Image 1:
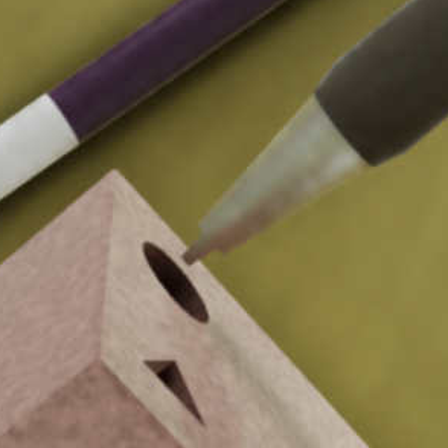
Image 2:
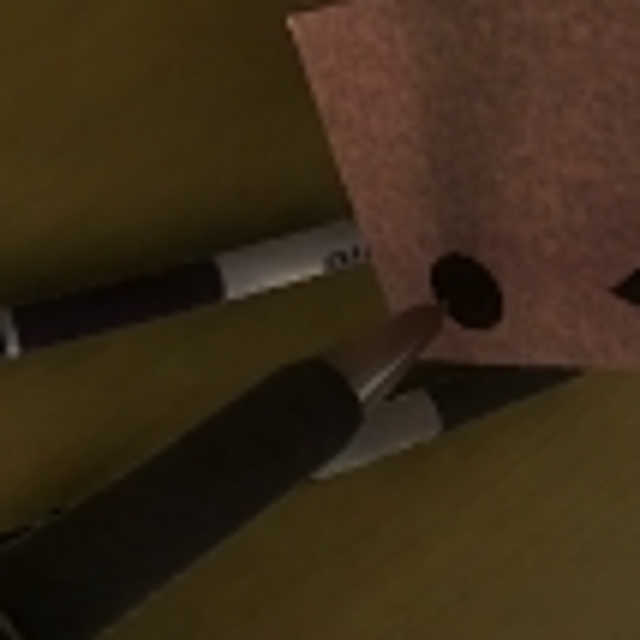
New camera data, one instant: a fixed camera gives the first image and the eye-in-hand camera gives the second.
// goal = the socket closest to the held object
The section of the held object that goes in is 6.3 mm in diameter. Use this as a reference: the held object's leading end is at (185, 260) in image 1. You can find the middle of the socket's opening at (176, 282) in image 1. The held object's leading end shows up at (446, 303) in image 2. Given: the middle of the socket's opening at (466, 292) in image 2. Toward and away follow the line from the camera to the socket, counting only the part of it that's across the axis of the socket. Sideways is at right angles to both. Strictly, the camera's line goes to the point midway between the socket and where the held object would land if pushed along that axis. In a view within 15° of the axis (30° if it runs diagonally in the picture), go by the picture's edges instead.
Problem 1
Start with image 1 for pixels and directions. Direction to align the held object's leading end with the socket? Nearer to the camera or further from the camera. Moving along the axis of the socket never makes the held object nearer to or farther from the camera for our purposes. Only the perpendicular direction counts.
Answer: nearer

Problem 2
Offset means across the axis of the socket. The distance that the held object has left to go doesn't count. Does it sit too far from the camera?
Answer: Yes.

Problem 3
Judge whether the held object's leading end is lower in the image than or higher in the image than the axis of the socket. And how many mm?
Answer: 1 mm higher

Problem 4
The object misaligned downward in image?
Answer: No

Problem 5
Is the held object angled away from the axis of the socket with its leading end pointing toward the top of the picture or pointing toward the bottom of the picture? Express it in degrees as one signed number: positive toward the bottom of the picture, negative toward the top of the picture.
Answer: 1

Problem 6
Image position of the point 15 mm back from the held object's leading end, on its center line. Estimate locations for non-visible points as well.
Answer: (312, 154)

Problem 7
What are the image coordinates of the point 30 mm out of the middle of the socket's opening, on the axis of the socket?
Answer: (441, 68)

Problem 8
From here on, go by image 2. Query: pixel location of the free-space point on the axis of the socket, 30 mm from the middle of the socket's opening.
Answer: (267, 447)

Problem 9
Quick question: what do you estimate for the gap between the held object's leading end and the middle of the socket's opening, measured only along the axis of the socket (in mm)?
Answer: 2

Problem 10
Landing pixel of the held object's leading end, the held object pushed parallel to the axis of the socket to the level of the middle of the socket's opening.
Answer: (455, 296)

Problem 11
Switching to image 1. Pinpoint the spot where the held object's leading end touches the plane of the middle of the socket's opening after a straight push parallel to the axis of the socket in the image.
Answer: (172, 271)
